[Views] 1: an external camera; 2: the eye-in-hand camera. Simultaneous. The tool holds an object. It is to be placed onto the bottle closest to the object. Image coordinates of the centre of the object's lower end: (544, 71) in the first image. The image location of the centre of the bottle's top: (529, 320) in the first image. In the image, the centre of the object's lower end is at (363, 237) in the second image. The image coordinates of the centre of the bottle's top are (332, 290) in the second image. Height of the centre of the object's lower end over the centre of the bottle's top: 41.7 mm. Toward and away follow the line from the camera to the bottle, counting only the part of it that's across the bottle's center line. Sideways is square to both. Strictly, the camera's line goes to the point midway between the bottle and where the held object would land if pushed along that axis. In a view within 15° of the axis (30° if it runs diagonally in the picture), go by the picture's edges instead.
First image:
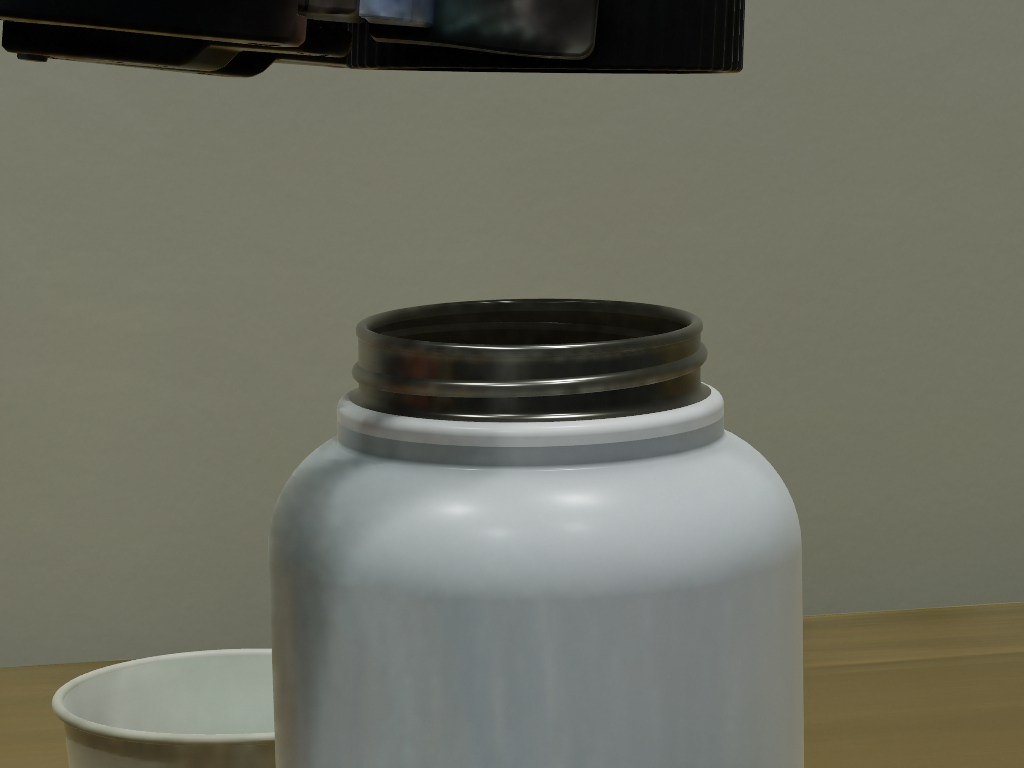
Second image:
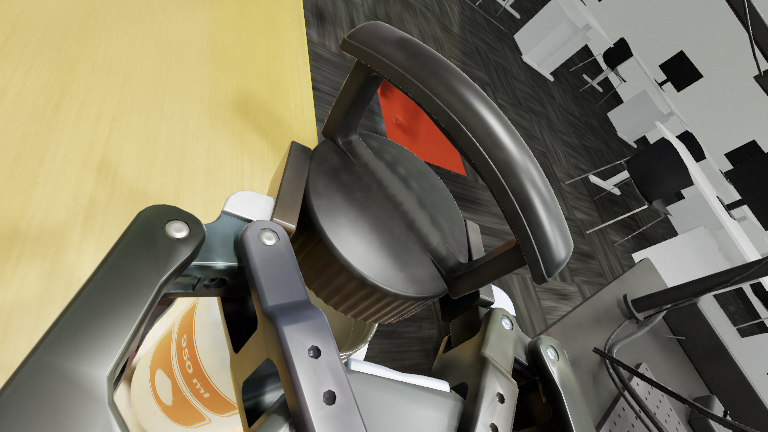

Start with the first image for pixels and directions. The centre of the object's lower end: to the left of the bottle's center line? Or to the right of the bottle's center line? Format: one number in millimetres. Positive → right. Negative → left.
3.1
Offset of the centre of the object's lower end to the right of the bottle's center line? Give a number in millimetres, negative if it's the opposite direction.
3.1
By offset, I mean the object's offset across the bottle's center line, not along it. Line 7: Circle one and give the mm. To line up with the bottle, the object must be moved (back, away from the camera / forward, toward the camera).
Forward, toward the camera, 11.6 mm
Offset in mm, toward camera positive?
-11.6 mm
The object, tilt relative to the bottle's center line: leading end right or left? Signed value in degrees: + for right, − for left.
-1
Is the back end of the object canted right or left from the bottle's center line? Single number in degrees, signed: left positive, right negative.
-1
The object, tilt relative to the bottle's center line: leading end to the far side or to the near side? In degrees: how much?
near side, 5°
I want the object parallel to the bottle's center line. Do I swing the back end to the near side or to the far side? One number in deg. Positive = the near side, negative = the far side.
5
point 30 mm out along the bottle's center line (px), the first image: (527, 145)
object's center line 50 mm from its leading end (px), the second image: (447, 158)
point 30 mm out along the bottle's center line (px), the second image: (369, 265)
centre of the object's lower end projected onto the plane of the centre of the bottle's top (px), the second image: (310, 276)
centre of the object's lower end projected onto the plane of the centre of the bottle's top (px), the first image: (547, 311)
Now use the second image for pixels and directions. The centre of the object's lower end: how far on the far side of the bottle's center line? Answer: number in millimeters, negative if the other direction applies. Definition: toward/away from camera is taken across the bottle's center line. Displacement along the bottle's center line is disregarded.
-5.6
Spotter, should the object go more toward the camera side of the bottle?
No
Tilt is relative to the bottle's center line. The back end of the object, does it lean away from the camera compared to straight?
No
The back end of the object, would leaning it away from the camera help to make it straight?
Yes
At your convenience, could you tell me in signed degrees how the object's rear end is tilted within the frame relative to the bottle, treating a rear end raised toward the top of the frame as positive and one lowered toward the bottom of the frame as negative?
+4°
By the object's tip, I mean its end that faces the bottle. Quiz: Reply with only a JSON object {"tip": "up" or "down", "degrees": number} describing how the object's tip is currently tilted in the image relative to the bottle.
{"tip": "down", "degrees": 4}
